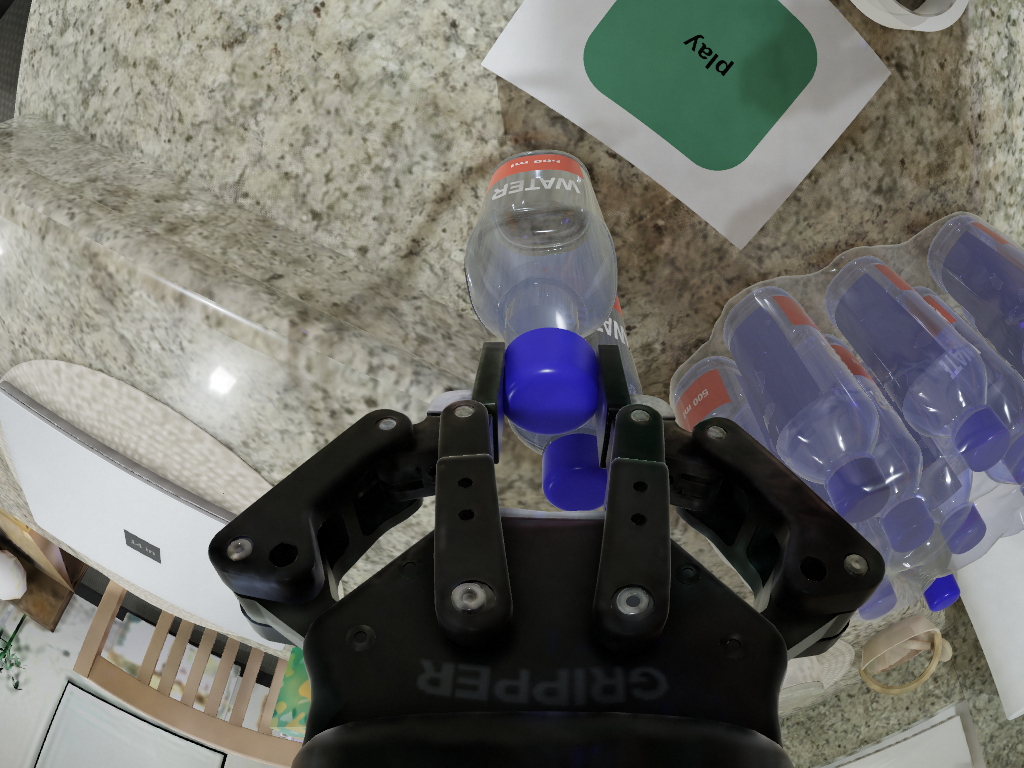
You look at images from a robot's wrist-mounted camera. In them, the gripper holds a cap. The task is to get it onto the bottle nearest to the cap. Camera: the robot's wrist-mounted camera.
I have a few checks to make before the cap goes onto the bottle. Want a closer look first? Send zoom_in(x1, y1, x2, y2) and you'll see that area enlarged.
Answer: zoom_in(440, 250, 610, 420)
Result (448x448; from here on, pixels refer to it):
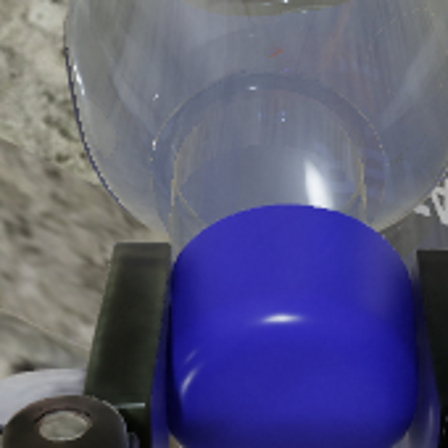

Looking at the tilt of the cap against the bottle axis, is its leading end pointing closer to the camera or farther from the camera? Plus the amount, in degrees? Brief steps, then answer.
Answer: If it were straight, the cap would be seen about 35° from end-on
It's seen about 41° from end-on
Its rear end leans 41 - 35 = 6° farther from the camera, so its leading end points closer to the camera
Final answer: 6° closer

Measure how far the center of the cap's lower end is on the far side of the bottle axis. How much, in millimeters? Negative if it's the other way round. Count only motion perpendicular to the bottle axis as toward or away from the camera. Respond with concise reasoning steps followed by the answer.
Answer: Leading end at (288,301), bottle at (267,233)
Gap along the axis ≈ 6.5 mm
Pushed straight on, it lands at (288,272)
Its miss has a component of 38.7 px farther from the camera
Scale that way ≈ 6.6 px/mm
Offset = 38.7 / 6.6 = 5.9 mm
Final answer: 5.9

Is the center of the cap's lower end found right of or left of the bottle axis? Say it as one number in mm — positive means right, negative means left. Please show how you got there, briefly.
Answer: Leading end at (288,301), bottle at (267,233)
Gap along the axis ≈ 6.5 mm
Pushed straight on, it lands at (288,272)
Its miss has a component of 20.4 px right
Scale that way ≈ 7.87 px/mm
Offset = 20.4 / 7.87 = 2.6 mm
Final answer: 2.6

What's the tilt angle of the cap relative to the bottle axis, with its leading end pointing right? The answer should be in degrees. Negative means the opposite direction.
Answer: 0

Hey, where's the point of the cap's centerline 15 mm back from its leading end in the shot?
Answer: (288,386)

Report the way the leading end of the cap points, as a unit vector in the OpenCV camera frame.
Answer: [0.05, -0.69, 0.73]

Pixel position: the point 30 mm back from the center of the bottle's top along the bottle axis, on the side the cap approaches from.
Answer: (266,381)
